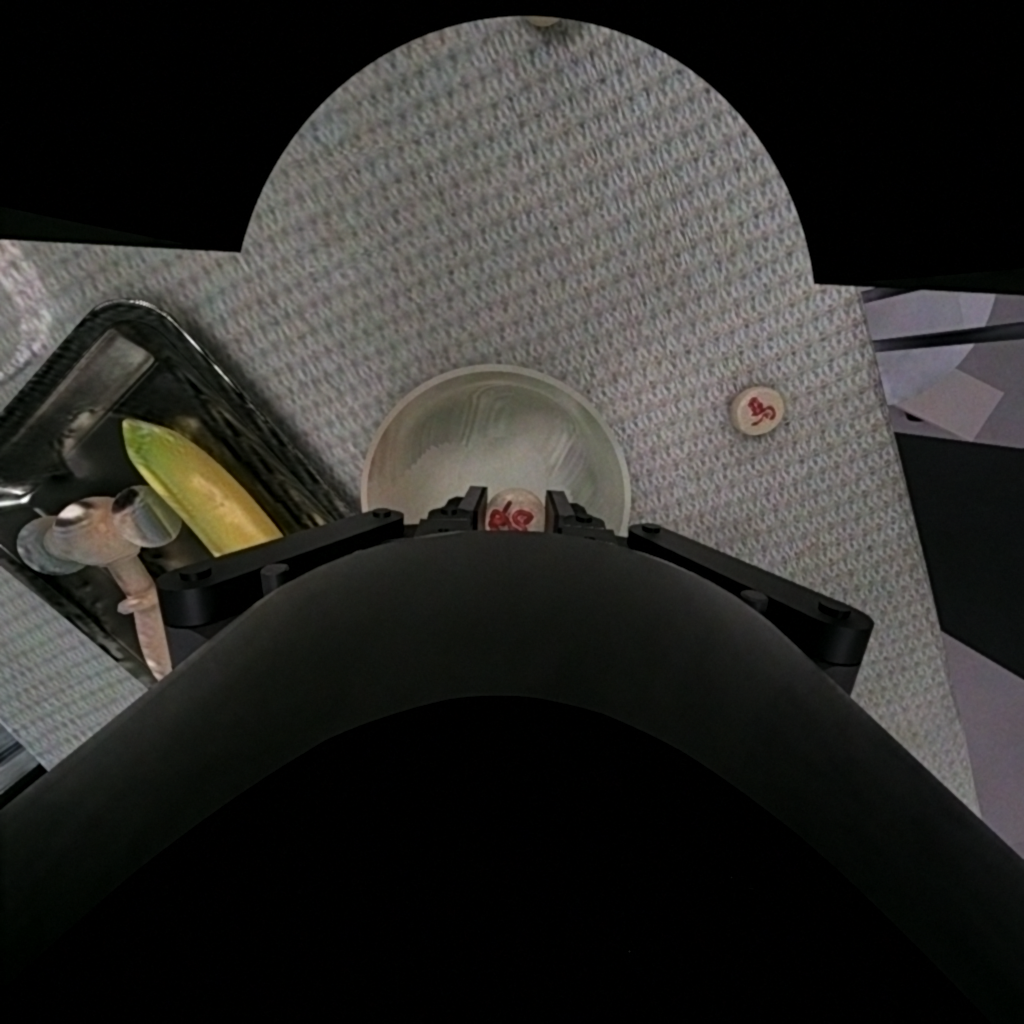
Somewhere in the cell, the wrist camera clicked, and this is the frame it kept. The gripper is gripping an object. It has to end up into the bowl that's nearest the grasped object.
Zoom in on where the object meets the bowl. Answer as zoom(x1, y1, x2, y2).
zoom(260, 360, 830, 930)
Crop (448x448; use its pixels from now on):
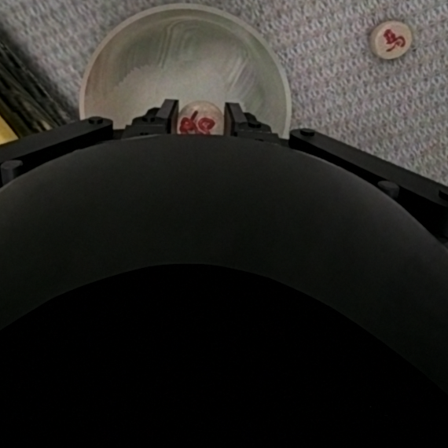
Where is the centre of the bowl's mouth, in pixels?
[184, 115]
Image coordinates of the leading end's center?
[200, 121]
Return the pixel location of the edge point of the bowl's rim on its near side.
[200, 10]
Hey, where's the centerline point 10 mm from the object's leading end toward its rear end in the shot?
[200, 128]
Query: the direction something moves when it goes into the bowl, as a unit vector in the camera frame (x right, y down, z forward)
[0.03, -0.29, 0.96]
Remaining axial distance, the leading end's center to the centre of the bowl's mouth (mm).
15.7 mm
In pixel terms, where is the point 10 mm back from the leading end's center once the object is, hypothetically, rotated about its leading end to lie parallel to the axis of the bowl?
[200, 127]
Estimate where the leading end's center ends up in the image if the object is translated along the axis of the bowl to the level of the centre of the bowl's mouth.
[201, 113]
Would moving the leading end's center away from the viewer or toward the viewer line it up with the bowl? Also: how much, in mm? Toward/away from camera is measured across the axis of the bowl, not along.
Away, 2.7 mm
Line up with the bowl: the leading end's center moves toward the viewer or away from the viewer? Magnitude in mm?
Away, 2.7 mm
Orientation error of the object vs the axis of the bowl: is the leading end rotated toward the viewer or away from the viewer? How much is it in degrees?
Toward, 4 deg
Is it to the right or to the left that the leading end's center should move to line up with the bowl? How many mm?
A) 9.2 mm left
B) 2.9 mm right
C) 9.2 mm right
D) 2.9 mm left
A
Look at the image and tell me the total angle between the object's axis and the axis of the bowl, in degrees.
4 deg
